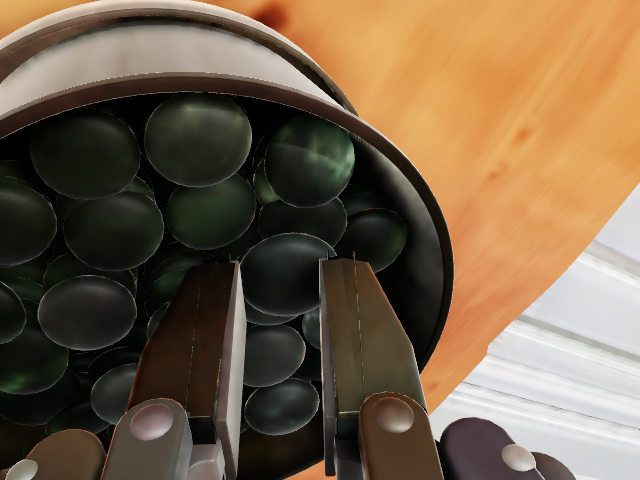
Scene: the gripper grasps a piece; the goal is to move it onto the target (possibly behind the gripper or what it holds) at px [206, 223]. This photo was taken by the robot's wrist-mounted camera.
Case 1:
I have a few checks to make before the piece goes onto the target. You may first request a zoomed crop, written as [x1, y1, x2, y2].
[90, 100, 360, 370]
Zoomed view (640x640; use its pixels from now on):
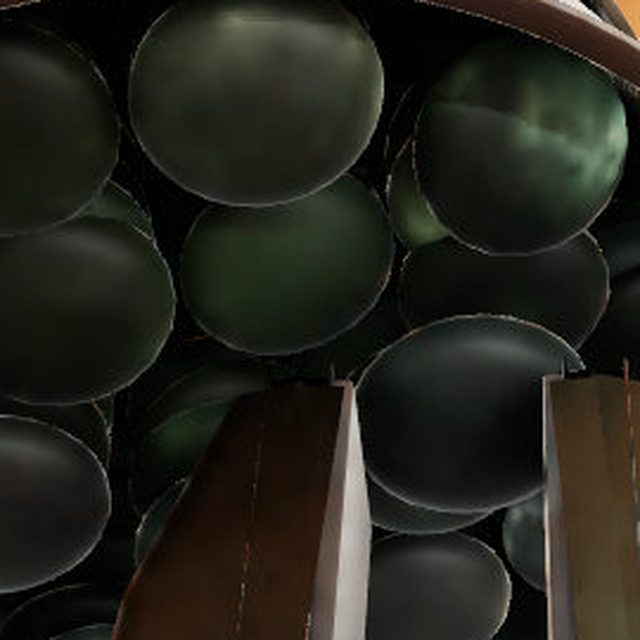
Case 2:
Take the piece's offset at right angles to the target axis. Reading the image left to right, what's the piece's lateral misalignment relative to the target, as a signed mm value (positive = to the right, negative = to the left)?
+13.8 mm
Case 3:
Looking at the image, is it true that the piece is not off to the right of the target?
No
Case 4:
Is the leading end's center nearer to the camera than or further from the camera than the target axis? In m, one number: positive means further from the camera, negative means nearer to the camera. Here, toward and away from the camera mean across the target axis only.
+0.0025
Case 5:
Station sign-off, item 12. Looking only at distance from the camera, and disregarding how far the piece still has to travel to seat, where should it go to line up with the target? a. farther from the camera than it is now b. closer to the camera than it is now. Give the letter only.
b
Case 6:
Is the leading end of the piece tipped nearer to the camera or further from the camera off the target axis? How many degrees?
0°
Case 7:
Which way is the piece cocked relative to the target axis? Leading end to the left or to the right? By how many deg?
Right, 6°
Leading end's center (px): (470, 402)
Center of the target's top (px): (277, 292)
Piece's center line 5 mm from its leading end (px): (477, 441)
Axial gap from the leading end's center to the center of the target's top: 0.0196 m
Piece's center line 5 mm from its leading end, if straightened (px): (483, 439)
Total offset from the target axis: 0.0141 m
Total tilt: 6°
